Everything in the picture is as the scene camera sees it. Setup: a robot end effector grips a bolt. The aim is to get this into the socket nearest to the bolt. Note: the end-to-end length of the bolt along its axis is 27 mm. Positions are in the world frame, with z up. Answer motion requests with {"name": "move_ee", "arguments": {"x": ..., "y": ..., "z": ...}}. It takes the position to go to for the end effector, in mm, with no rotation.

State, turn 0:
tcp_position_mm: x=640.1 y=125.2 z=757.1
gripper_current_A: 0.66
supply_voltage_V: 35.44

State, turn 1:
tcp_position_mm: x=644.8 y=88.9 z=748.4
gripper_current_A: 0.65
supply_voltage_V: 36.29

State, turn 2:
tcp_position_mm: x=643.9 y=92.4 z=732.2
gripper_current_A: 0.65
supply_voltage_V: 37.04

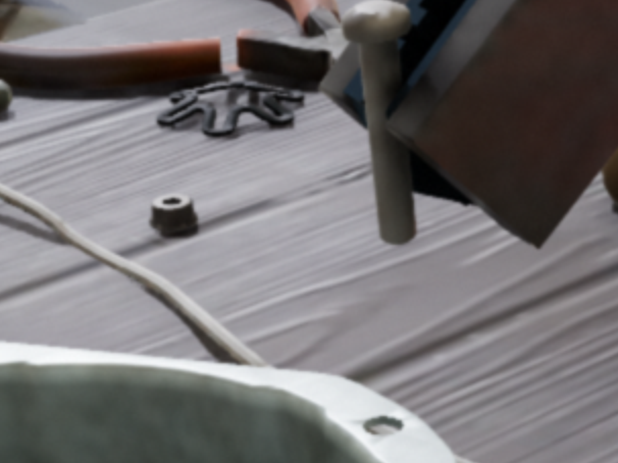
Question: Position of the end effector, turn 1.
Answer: x=644.8 y=88.9 z=748.4
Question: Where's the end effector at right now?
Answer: x=643.9 y=92.4 z=732.2
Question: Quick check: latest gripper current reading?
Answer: 0.65 A
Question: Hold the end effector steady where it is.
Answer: {"name": "move_ee", "arguments": {"x": 643.9, "y": 92.4, "z": 732.2}}
